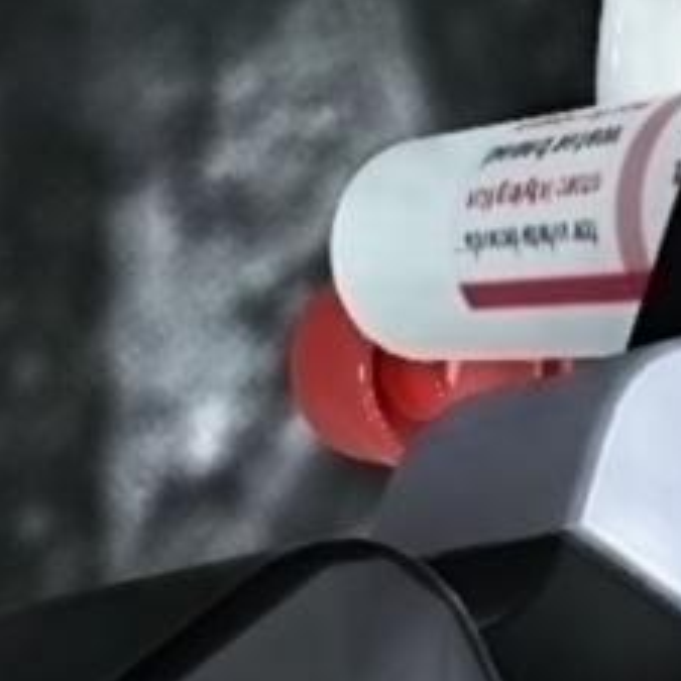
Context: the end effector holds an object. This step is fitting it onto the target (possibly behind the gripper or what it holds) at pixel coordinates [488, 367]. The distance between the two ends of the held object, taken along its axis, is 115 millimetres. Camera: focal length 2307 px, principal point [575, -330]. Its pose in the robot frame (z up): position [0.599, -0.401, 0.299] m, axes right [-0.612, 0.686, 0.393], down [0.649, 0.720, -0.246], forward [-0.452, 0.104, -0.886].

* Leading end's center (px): [422, 249]
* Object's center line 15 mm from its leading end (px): [522, 239]
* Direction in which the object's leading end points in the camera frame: [-0.54, 0.25, 0.80]
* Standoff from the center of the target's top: 2.0 mm
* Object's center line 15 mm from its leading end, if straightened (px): [490, 244]
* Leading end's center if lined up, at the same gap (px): [497, 368]
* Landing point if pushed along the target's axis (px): [414, 249]

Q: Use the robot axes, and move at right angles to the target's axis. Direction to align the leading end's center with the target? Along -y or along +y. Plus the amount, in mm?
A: 10.8 mm +y

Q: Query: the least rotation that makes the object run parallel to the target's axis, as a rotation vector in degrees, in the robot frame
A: [6, 8, 0]

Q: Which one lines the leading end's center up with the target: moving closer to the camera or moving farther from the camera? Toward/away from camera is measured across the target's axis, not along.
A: Farther

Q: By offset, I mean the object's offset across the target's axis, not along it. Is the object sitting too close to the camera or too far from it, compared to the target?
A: Too close

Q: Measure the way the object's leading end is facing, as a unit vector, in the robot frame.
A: [0.13, -0.11, -0.98]

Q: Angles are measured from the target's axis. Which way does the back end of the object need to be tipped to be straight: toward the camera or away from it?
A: The back end needs to be tipped toward the camera.
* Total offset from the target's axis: 11.1 mm
